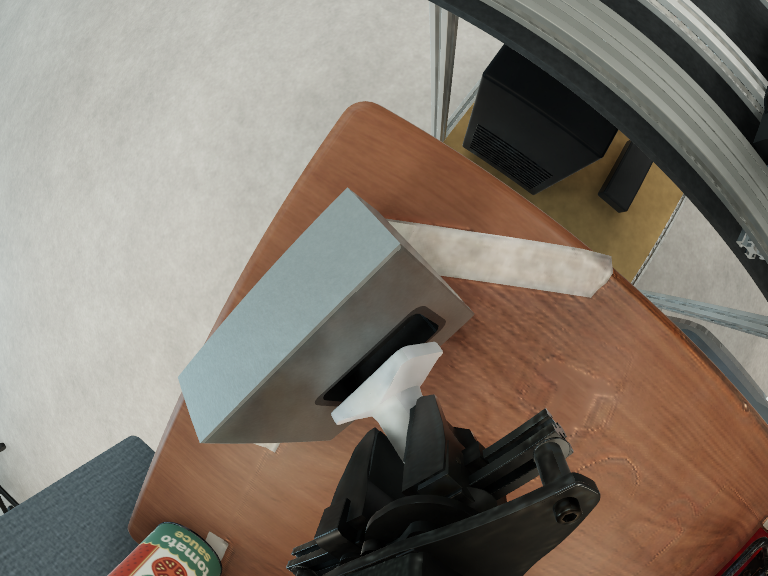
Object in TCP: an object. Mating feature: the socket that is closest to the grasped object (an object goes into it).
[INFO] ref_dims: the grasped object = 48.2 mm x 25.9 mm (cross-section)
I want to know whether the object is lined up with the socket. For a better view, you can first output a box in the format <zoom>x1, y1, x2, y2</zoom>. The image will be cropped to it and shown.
<zoom>250, 220, 510, 480</zoom>
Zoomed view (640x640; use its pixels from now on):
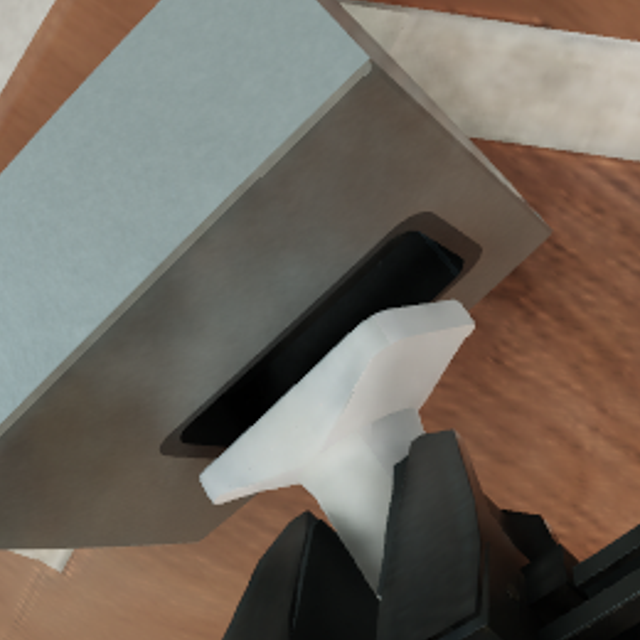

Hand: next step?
Swing the object's tail end 3° right and 6° towards the camera, pivoting on its leading end. Roll it 17° clockwise, as seen from its tail end. Shift the object 4.0 mm right. Then push it straight in.

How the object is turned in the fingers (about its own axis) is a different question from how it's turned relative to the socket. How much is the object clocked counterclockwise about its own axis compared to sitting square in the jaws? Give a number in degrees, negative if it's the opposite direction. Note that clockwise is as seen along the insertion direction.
12

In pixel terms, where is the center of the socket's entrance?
(326, 351)

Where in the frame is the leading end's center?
(324, 392)

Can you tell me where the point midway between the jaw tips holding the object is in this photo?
(404, 522)

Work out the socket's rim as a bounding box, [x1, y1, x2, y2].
[168, 223, 471, 449]

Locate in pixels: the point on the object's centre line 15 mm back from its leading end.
(374, 471)

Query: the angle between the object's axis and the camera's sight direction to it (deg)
75°

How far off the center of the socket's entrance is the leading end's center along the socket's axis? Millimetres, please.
5.6 mm

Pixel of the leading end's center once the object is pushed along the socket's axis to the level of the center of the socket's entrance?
(306, 366)
